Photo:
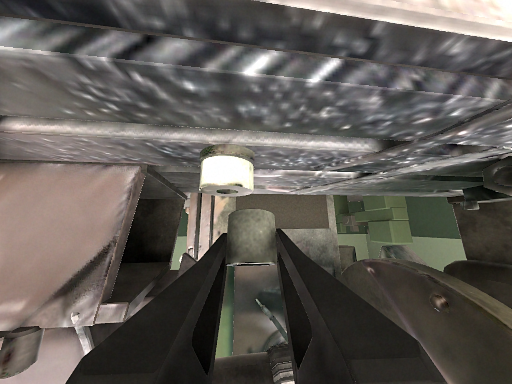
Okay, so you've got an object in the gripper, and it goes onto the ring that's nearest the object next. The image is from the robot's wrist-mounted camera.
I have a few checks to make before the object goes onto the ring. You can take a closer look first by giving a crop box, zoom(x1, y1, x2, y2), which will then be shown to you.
zoom(130, 120, 310, 300)
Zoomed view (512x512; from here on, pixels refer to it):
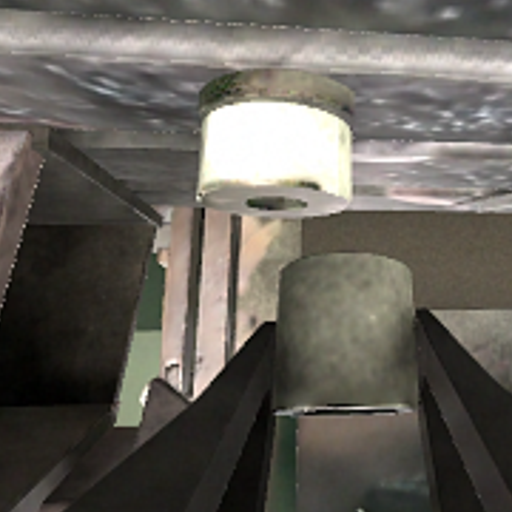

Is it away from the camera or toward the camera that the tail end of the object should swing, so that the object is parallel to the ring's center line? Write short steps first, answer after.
If it were straight, the object would be seen about 86° from end-on
It's seen about 71° from end-on
Its tail end leans 86 - 71 = 15° toward the camera, so its leading end points away from the camera
So: Away

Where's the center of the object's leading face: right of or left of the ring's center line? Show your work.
Leading end at [345, 274], ring at [276, 204]
Gap along the axis ≈ 18.7 mm
Pushed straight on, it lands at [345, 204]
Its miss has a component of 68.9 px right
Scale that way ≈ 3.74 px/mm
Offset = 68.9 / 3.74 = 18.4 mm
So: Right

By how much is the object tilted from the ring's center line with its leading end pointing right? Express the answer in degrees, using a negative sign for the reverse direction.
1
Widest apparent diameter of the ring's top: 155 px
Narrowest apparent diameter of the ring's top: 33 px
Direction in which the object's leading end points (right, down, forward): [-0.02, -0.89, 0.46]
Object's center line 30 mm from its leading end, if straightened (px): [345, 397]
